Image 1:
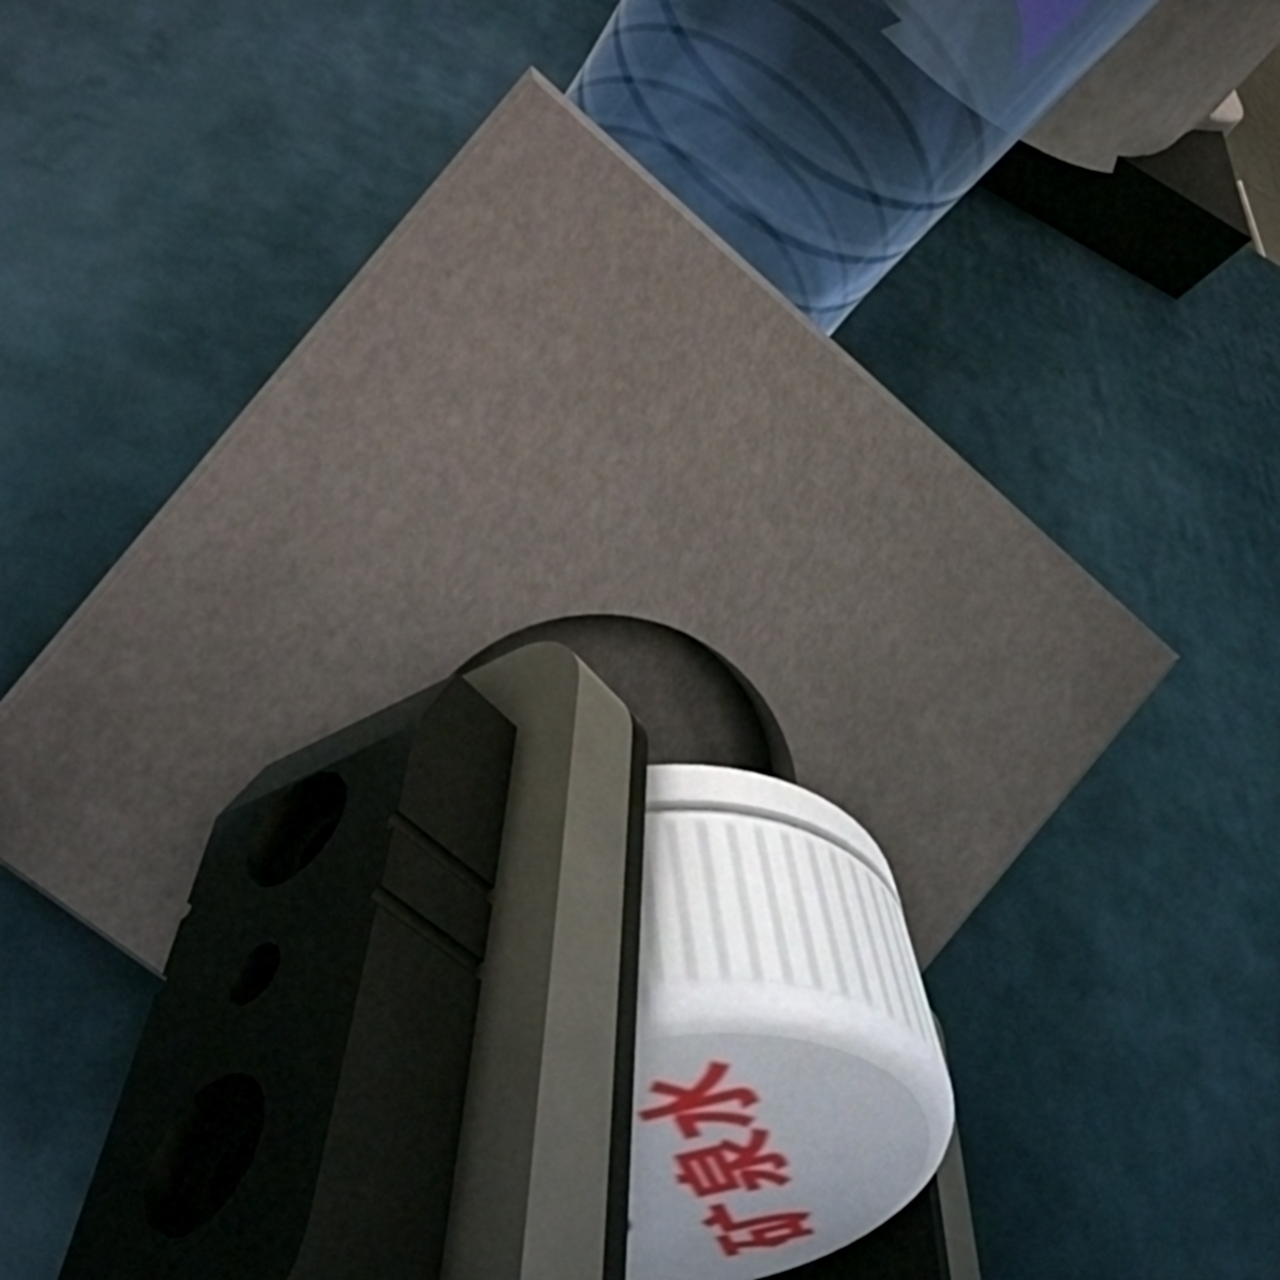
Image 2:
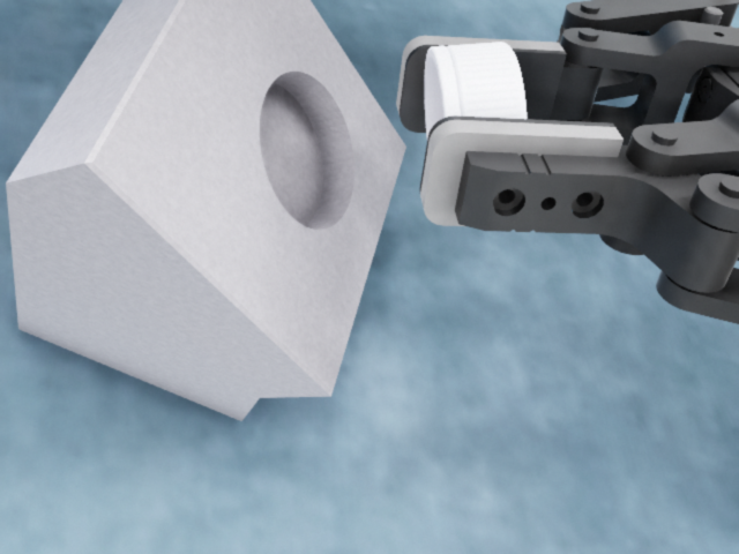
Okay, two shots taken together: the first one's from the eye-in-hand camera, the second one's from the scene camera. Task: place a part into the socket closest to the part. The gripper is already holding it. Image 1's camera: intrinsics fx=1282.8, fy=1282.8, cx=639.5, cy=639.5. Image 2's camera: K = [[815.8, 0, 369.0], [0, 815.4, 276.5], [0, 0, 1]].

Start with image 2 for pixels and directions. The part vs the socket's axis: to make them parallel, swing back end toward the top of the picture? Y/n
yes
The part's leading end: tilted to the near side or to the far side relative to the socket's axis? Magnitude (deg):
near side, 33.5 degrees
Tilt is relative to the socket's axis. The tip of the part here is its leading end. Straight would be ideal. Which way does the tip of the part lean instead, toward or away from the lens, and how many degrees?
Toward the lens, 33.5°
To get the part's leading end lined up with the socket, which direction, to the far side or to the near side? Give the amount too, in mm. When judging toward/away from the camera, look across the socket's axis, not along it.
far side, 0.3 mm
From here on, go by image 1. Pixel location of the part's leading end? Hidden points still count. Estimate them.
(650,935)
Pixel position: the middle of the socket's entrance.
(597,820)
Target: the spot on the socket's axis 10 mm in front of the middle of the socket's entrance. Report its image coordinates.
(610,847)
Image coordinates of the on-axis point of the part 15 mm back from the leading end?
(675,1145)
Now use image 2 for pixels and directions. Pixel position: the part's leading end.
(434,123)
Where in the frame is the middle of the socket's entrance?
(310,150)
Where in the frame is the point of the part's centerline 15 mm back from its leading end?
(501,117)
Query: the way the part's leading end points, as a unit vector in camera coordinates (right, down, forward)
[-0.99, 0.10, -0.04]
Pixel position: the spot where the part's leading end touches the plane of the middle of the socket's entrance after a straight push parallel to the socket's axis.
(310,151)
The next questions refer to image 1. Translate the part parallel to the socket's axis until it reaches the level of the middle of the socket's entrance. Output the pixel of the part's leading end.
(597,817)
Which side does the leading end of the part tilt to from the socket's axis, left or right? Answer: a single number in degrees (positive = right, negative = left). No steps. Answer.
1.4
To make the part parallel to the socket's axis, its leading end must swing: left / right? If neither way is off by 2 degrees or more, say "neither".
neither
